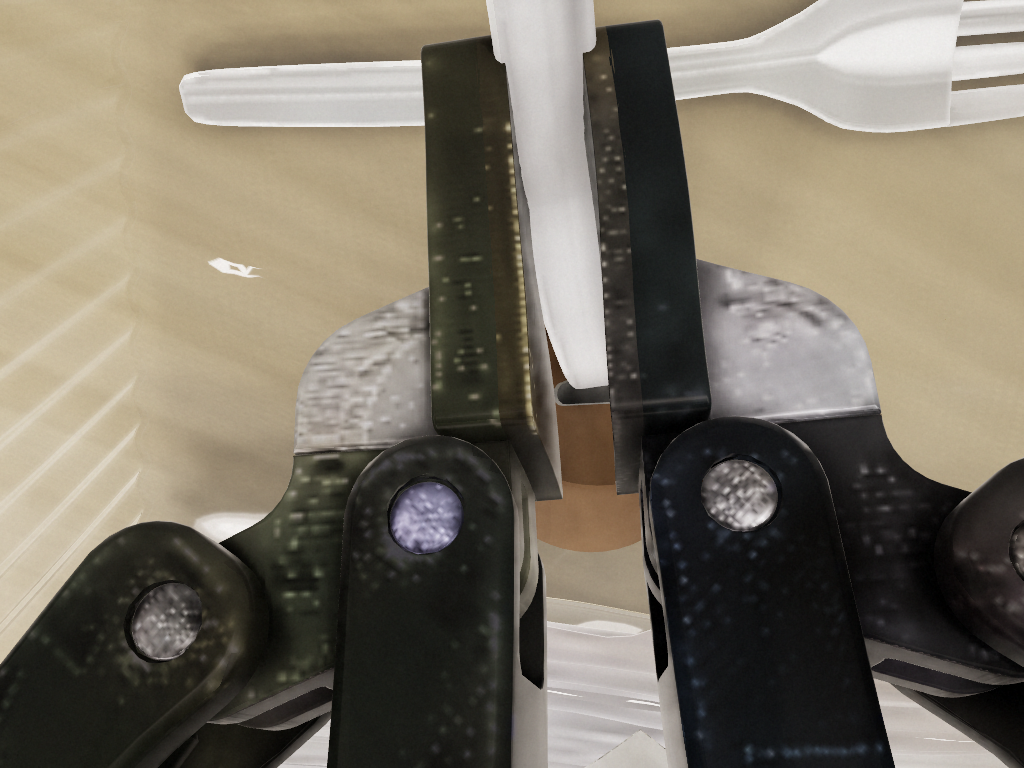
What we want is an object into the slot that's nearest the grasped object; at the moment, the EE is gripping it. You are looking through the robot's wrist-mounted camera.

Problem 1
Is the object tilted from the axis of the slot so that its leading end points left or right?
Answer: right

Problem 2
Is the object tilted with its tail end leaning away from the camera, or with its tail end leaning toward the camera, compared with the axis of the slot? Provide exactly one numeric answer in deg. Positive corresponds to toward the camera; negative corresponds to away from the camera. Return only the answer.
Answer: 11.4

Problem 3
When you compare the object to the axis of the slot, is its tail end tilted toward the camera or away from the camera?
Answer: toward

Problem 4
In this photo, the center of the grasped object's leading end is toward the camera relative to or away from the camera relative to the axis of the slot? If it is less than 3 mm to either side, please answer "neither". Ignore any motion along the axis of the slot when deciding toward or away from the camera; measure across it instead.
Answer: neither
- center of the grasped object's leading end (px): (597, 383)
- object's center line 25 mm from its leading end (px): (579, 303)
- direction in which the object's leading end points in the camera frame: [0.17, 0.42, 0.89]
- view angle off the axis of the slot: 35.3 degrees
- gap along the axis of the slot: 1.2 mm
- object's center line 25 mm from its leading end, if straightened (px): (607, 274)
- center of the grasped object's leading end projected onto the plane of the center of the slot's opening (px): (596, 388)
